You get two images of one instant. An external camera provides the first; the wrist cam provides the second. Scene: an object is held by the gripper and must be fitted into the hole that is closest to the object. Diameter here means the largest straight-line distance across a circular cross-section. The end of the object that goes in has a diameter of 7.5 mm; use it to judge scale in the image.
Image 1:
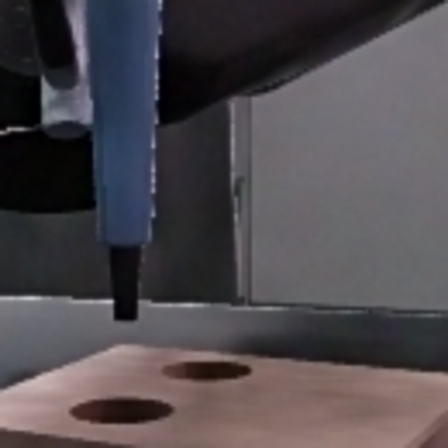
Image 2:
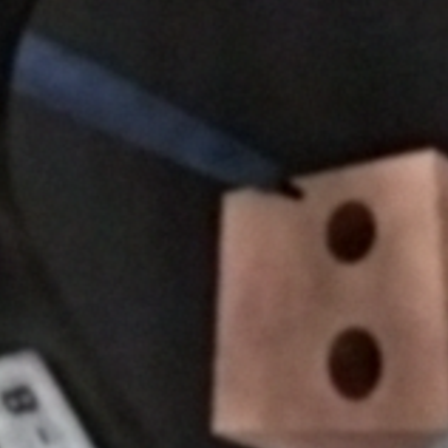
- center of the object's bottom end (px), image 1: (125, 320)
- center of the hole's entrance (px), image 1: (121, 410)
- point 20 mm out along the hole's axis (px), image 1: (118, 239)
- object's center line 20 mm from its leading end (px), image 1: (123, 138)
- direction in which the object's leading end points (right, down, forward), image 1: [0.01, 0.99, 0.15]
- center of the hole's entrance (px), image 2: (350, 231)
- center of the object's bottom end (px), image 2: (299, 195)
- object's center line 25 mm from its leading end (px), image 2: (208, 151)
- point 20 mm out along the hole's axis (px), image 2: (280, 196)
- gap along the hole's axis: 11 mm
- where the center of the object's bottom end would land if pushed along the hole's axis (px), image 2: (338, 215)
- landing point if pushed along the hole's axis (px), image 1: (127, 420)
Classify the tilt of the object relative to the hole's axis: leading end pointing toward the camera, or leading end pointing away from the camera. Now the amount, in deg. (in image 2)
1° away
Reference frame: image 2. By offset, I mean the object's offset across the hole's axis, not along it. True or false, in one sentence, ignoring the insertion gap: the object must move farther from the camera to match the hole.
False, it must not move farther from the camera.
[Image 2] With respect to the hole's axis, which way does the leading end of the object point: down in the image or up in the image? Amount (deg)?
1° up
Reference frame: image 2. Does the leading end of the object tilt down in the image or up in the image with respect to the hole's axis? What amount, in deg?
1° up
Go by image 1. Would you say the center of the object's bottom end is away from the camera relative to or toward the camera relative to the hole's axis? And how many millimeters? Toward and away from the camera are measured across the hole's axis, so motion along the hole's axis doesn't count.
4 mm toward
